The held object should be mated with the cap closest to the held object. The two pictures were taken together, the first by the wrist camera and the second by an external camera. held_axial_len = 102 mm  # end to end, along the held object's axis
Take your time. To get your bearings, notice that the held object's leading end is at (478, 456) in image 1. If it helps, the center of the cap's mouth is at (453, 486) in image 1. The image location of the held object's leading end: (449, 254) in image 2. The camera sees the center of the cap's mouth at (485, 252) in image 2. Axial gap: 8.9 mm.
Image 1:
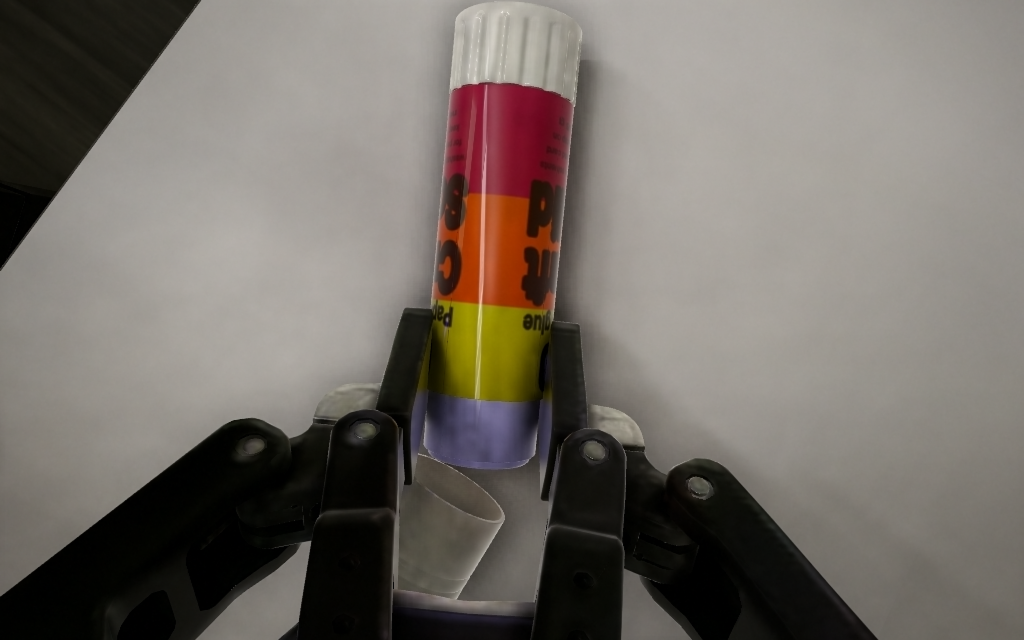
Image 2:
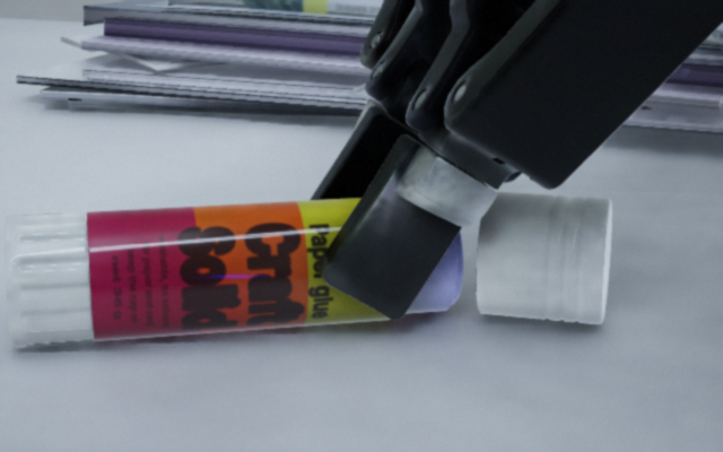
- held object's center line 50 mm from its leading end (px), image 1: (498, 248)
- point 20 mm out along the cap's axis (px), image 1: (497, 415)
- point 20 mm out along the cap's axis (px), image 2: (402, 246)
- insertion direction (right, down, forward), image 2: [0.97, 0.07, -0.23]
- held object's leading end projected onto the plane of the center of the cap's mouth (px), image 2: (486, 256)
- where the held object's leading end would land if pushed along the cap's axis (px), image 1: (459, 487)

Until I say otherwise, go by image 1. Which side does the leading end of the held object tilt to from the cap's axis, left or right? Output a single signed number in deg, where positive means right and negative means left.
26.0

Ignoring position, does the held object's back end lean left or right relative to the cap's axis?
left

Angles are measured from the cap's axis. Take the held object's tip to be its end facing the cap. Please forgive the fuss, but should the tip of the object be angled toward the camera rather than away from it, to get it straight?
Yes

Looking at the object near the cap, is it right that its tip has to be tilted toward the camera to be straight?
Yes

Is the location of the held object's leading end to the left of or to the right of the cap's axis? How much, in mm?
right, 1.4 mm

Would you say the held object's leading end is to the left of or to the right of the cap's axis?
right

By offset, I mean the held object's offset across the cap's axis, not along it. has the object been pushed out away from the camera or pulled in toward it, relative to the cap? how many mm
pushed out away from the camera, 1.7 mm

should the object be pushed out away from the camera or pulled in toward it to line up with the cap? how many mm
pulled in toward the camera, 1.7 mm
